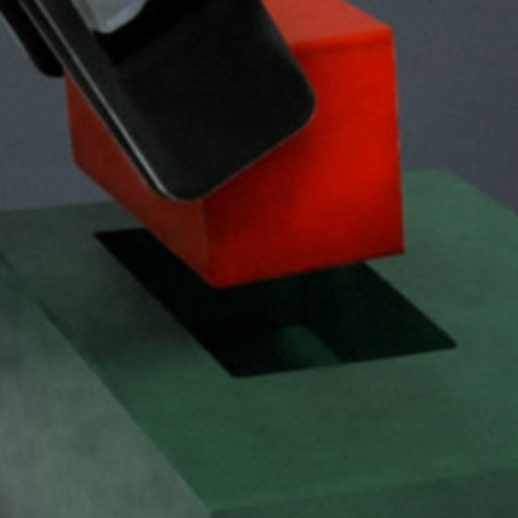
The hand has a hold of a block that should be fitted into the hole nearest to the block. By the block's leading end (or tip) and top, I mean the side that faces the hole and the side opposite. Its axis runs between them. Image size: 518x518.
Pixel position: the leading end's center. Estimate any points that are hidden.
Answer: (239, 208)
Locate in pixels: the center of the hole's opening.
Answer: (273, 286)
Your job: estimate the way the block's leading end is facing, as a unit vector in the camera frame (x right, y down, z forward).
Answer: [0.05, 0.94, 0.33]
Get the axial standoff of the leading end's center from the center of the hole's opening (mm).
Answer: 9 mm
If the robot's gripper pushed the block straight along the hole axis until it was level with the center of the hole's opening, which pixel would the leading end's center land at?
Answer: (239, 275)
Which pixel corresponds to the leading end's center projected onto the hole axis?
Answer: (274, 218)
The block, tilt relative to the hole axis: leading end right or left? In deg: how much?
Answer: Right, 3°
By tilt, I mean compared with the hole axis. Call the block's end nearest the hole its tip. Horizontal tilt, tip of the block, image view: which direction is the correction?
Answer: Left
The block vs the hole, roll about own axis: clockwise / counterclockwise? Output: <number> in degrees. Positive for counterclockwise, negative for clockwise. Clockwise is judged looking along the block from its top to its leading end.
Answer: 1
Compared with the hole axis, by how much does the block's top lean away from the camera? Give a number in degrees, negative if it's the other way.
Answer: -2
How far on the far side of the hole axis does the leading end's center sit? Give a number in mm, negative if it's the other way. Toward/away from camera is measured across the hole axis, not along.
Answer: 4
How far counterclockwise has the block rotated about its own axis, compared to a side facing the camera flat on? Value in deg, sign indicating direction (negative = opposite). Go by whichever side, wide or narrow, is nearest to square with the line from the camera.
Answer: 20
